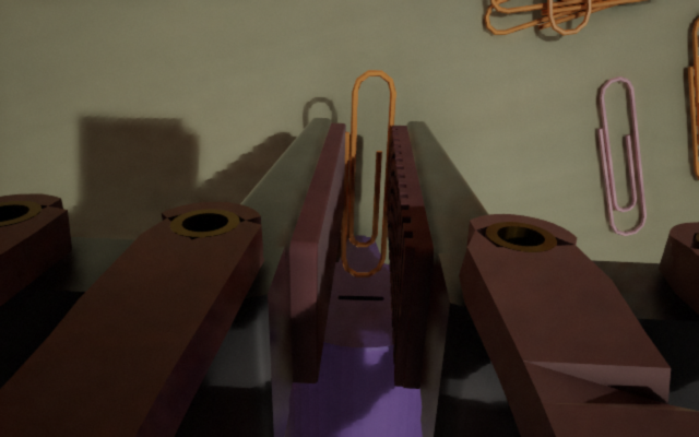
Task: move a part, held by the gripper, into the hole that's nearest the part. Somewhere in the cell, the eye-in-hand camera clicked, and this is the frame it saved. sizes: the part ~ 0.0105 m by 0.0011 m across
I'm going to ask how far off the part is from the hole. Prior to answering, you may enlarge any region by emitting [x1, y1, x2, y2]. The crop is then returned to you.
[270, 120, 470, 320]
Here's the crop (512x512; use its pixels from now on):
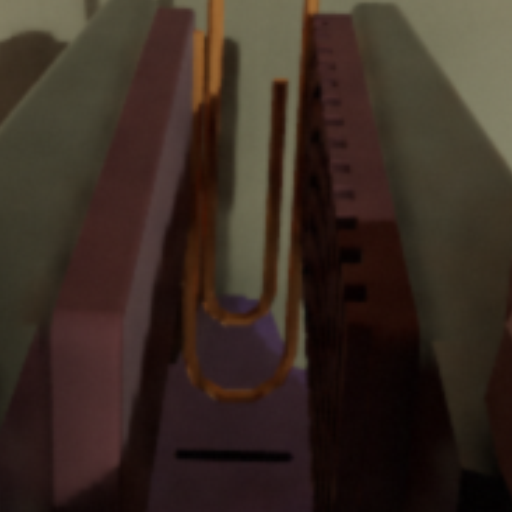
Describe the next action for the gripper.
Roll the part 4° clockwise, as seen from its rear end. Then guide it straight in.
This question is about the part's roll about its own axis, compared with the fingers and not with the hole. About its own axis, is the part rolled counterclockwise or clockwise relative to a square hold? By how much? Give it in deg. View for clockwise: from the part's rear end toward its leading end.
Counterclockwise, 6°
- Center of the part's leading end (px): [237, 401]
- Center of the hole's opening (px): [233, 455]
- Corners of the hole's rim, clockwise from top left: [173, 448], [293, 452], [294, 462], [172, 459]
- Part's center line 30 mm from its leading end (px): [251, 86]
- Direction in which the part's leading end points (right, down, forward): [-0.03, 0.91, 0.41]
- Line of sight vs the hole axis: 59°
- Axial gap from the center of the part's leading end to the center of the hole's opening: 5.6 mm
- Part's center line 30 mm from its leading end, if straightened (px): [247, 83]
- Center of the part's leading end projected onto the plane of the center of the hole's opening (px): [236, 454]
